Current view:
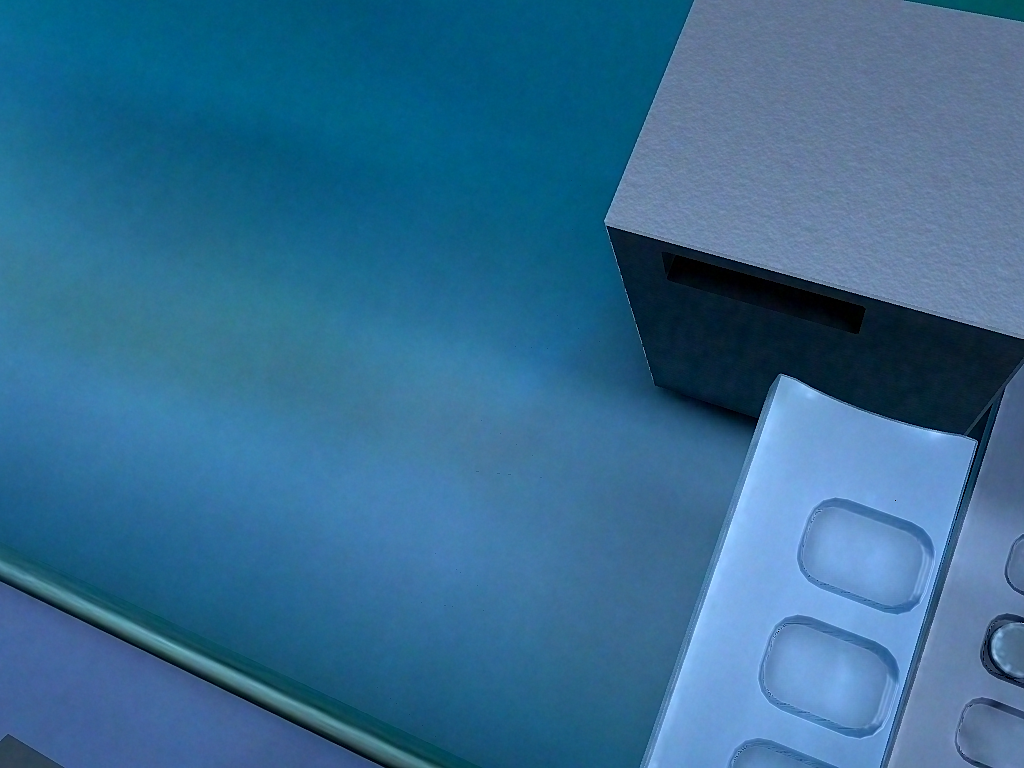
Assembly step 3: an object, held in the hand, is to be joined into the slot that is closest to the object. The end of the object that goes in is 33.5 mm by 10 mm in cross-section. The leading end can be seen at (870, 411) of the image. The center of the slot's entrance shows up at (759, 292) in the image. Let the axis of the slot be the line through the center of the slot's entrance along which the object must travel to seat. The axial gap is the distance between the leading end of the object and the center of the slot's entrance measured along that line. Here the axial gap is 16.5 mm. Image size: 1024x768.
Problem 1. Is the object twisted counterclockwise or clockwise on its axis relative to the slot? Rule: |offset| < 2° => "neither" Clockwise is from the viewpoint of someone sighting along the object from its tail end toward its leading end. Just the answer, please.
clockwise
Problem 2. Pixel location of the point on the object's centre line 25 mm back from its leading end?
(826, 550)
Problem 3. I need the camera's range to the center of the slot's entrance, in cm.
19.1 cm
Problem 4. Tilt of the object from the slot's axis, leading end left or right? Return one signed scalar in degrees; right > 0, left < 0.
-1
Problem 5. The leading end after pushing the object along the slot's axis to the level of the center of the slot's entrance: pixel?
(899, 324)
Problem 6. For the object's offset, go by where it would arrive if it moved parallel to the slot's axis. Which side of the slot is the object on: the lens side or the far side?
the lens side
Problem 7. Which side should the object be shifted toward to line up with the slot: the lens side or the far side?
the far side
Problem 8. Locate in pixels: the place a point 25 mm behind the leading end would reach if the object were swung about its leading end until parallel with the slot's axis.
(824, 549)
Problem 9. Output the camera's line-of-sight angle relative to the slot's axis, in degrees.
69
